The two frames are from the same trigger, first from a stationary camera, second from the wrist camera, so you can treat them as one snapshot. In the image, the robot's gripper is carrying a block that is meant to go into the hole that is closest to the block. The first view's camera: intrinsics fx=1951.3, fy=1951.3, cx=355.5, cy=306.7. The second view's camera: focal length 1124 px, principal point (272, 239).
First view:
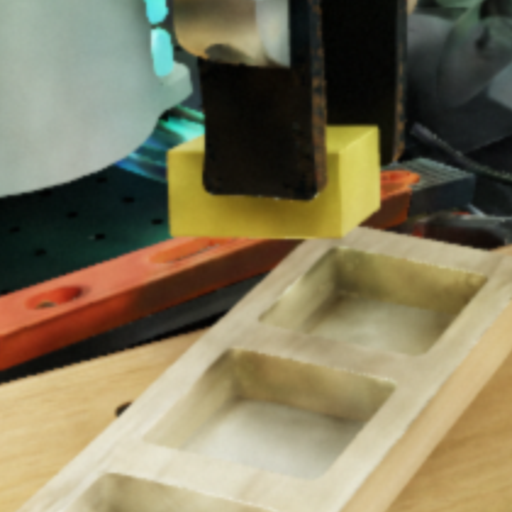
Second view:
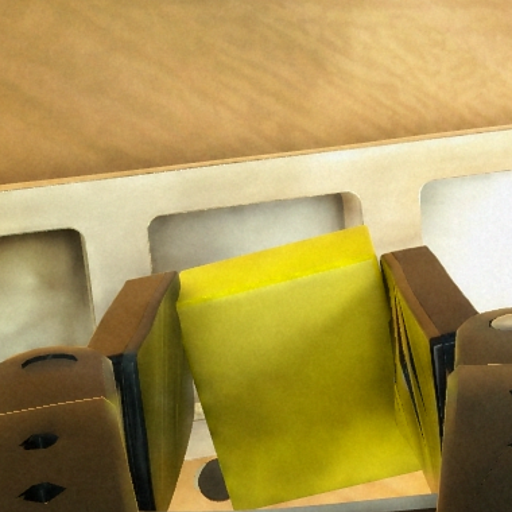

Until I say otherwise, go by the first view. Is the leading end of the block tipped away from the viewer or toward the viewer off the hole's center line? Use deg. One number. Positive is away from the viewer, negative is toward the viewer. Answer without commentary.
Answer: -14
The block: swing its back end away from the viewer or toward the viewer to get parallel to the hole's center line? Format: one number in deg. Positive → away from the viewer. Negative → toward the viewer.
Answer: -14
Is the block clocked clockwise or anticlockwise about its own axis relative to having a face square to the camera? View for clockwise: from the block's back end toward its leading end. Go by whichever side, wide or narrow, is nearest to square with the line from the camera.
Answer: clockwise
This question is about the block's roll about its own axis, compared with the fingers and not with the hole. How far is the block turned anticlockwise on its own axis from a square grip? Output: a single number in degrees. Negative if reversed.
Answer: 10
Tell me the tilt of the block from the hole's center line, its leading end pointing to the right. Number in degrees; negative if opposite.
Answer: 1
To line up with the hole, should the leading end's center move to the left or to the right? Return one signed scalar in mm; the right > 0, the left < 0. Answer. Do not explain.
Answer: -3
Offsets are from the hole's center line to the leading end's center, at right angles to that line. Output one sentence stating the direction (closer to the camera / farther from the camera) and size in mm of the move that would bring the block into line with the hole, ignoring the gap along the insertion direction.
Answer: Move it 1 mm closer to the camera.
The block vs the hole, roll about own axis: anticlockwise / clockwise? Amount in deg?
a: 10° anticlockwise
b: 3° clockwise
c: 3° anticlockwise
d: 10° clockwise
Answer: a
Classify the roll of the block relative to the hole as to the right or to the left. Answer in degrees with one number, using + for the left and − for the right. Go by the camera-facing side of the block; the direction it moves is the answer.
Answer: -10
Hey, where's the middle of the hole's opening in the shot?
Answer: (271, 410)
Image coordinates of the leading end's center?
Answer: (278, 222)
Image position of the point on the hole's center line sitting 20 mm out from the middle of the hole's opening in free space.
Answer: (266, 319)
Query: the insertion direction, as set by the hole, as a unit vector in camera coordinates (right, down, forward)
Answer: [0.02, 0.89, 0.46]
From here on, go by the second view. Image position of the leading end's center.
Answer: (300, 347)
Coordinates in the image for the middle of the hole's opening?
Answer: (265, 306)
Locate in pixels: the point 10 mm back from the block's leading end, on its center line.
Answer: (302, 374)
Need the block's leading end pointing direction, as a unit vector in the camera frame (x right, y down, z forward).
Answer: [0.00, -0.28, 0.96]
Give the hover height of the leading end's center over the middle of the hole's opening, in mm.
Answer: 40
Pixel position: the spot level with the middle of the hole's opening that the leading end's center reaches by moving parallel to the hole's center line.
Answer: (252, 295)
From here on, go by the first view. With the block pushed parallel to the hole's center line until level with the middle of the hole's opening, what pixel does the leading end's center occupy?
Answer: (286, 408)
